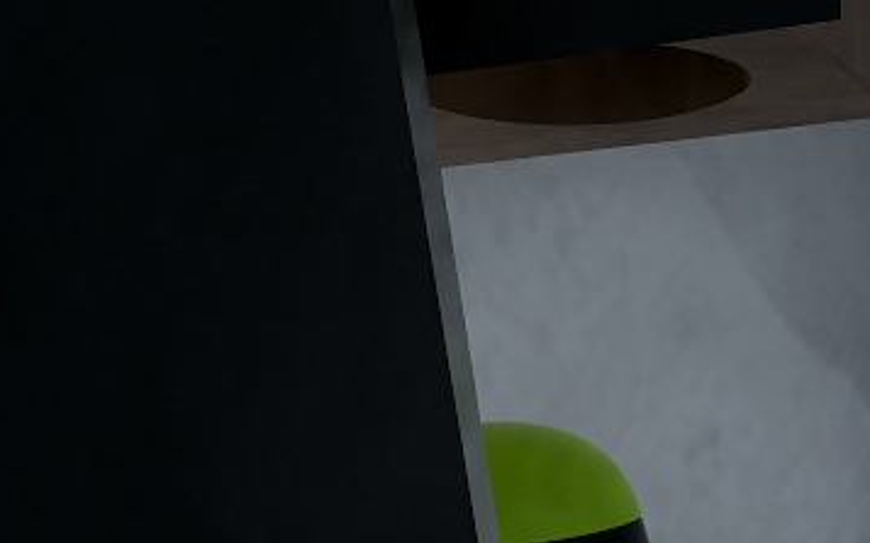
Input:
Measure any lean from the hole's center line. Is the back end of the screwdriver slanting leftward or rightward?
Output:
It slants rightward.
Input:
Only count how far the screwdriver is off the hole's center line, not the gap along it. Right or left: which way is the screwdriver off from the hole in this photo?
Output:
It's off to the left.
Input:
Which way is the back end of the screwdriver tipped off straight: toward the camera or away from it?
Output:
The back end is tipped away from the camera.
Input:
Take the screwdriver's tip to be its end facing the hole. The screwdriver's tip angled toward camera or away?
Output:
toward
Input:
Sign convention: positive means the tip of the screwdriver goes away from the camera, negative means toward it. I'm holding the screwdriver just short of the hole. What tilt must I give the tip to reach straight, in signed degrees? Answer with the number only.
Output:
8
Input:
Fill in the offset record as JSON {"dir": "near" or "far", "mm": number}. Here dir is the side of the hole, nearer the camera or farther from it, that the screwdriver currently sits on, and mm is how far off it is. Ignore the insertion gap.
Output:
{"dir": "far", "mm": 4.0}
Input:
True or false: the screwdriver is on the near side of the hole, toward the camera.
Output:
False
